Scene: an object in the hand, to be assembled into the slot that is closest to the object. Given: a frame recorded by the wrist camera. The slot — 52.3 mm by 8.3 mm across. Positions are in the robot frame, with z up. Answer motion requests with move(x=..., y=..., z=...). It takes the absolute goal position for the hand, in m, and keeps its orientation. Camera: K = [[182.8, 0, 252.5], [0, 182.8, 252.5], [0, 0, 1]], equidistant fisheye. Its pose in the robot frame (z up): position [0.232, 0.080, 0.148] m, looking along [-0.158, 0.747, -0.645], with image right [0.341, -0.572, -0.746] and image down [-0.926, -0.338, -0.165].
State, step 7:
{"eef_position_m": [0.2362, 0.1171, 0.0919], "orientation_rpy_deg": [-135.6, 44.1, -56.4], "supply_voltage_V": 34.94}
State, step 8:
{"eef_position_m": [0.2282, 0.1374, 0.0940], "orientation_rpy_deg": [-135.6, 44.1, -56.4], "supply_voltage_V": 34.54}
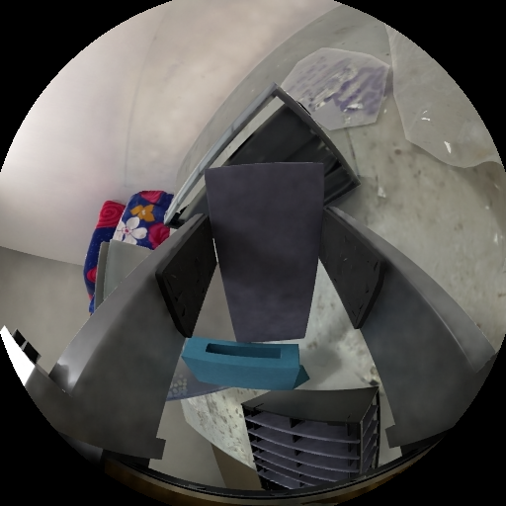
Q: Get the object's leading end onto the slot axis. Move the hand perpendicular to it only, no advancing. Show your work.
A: Now at [0.2282, 0.1374, 0.0940]
Move by [-0.0094, 0.0058, 0.0169]
x: 0.2282 - 0.0094 = 0.2188
y: 0.1374 + 0.0058 = 0.1432
z: 0.0940 + 0.0169 = 0.1109
Answer: move(x=0.2188, y=0.1432, z=0.1109)
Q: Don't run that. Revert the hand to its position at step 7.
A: move(x=0.2362, y=0.1171, z=0.0919)
